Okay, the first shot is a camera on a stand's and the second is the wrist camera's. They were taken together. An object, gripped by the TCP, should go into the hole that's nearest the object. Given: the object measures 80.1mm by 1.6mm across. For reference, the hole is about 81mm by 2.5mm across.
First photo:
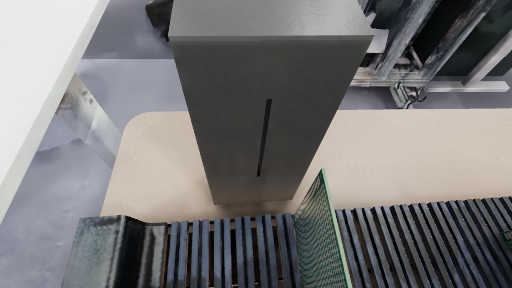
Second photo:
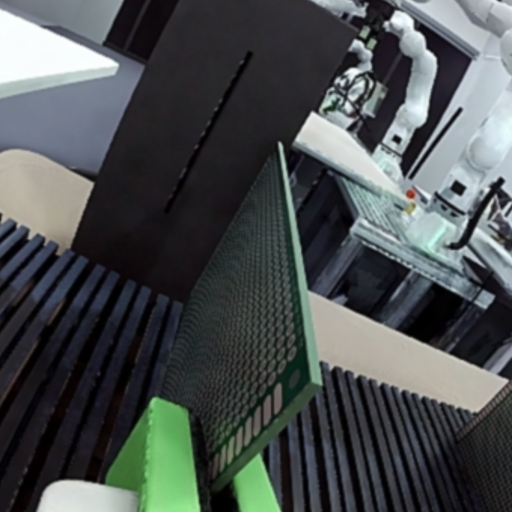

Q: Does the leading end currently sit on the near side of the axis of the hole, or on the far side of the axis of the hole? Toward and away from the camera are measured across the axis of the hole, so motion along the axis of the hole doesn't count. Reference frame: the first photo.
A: Far side
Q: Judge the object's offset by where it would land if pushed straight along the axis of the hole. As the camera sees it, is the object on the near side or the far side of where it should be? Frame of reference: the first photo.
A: the far side
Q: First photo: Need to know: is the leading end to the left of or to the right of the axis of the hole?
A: Right
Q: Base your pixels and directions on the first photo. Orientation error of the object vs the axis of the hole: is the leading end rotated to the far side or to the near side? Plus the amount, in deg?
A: 0.5 deg to the far side
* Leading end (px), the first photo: [305, 197]
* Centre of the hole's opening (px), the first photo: [262, 146]
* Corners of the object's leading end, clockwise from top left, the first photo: [321, 167], [324, 167], [295, 216], [292, 216]
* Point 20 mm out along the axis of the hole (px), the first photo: [266, 178]
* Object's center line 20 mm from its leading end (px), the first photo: [311, 231]
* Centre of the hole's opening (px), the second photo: [204, 136]
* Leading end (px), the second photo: [229, 228]
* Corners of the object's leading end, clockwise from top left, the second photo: [277, 141], [281, 143], [189, 302], [186, 300]
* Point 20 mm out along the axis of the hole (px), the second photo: [198, 147]
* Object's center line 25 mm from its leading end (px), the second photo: [224, 258]
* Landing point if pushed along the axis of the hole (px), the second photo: [233, 206]
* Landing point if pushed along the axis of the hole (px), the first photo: [298, 163]
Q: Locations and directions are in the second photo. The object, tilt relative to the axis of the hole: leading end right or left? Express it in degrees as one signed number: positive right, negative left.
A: 0.9
